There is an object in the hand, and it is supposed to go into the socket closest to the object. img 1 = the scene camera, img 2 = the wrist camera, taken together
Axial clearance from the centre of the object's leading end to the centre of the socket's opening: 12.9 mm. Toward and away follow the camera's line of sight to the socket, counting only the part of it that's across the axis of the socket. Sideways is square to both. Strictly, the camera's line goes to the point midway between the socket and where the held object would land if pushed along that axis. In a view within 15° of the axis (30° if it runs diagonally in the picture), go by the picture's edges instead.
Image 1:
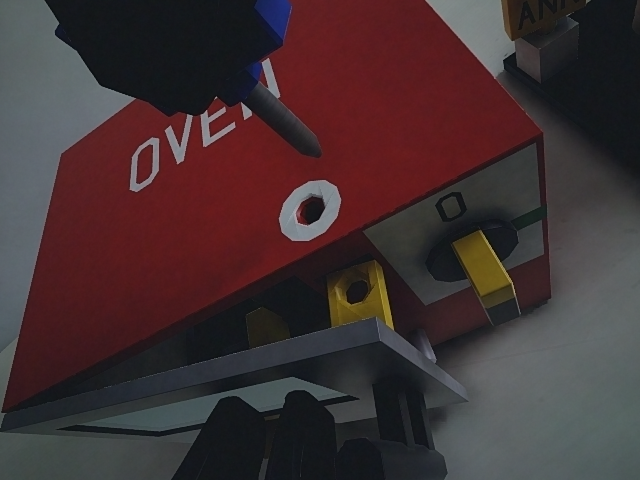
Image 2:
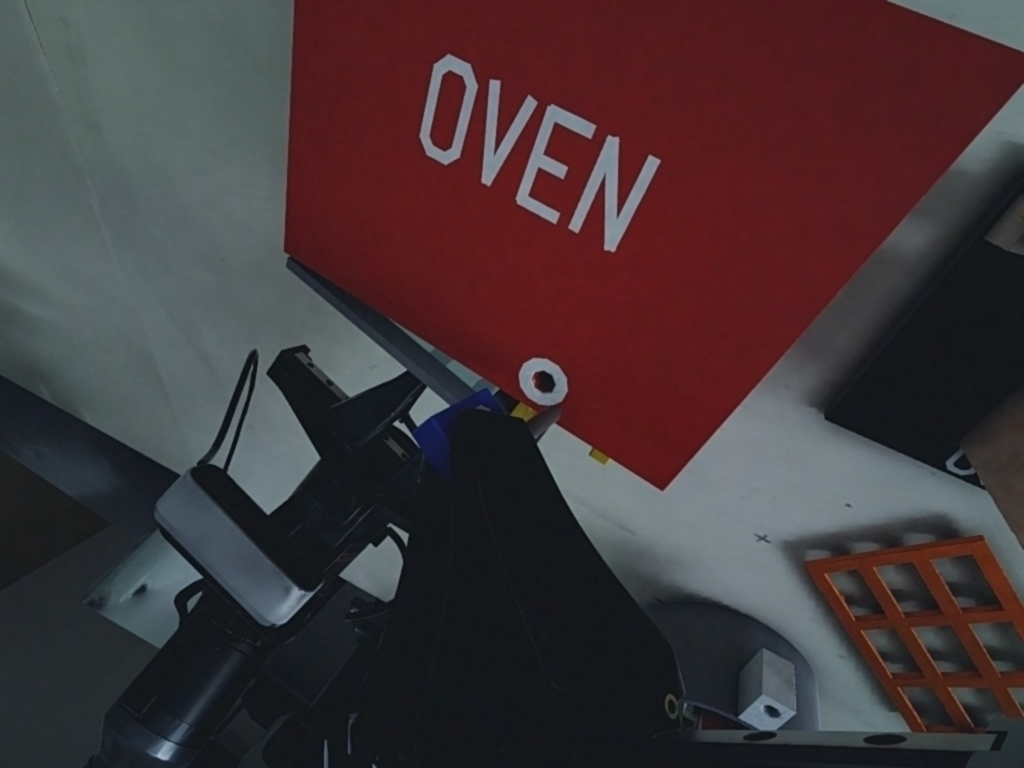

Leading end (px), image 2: x=559, y=408

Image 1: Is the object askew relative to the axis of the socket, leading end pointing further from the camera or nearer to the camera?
Nearer
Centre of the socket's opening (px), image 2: x=542, y=382
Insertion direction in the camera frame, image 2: [0.44, -0.43, 0.79]
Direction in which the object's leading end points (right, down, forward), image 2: [0.54, -0.30, 0.79]
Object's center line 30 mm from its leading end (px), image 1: x=232, y=75
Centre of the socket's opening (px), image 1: x=308, y=209
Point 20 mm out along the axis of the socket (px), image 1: x=269, y=170

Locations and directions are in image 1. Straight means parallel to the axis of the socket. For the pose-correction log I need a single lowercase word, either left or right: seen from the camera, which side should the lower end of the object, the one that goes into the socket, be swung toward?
left

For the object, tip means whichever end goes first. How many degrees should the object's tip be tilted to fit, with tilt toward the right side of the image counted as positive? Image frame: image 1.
-7°
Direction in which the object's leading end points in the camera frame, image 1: [0.60, 0.41, 0.68]
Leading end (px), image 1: x=319, y=155
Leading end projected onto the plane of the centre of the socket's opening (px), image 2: x=571, y=392
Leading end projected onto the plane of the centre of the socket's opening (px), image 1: x=340, y=182
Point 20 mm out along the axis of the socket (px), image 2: x=520, y=406
